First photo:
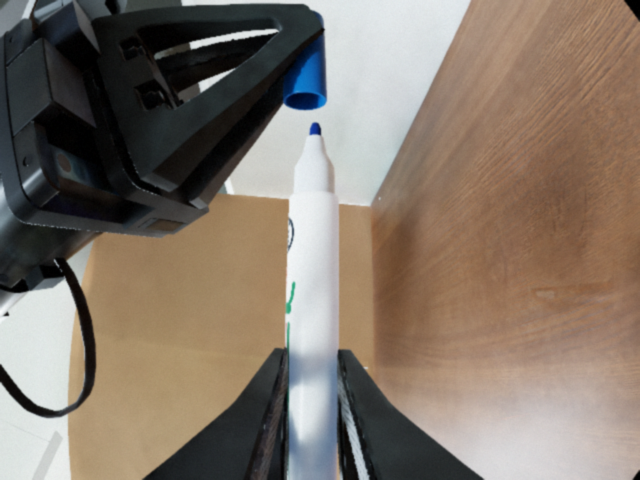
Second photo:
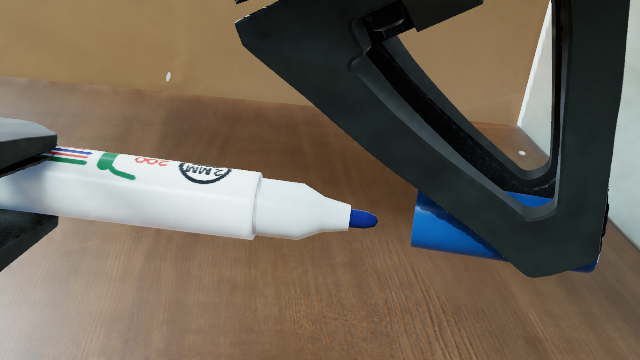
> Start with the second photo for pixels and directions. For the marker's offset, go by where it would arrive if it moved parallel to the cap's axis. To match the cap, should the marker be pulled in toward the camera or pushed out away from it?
Pulled in
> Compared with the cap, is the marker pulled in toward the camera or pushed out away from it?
Pushed out
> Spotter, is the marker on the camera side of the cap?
No
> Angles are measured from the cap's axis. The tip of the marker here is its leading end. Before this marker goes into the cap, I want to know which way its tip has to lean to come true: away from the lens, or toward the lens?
Toward the lens
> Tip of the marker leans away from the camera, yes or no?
Yes
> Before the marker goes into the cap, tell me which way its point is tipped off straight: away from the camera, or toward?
Away
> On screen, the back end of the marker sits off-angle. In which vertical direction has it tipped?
Down
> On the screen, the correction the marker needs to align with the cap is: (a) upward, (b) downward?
(a) upward
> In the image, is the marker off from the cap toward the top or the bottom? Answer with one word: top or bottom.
bottom
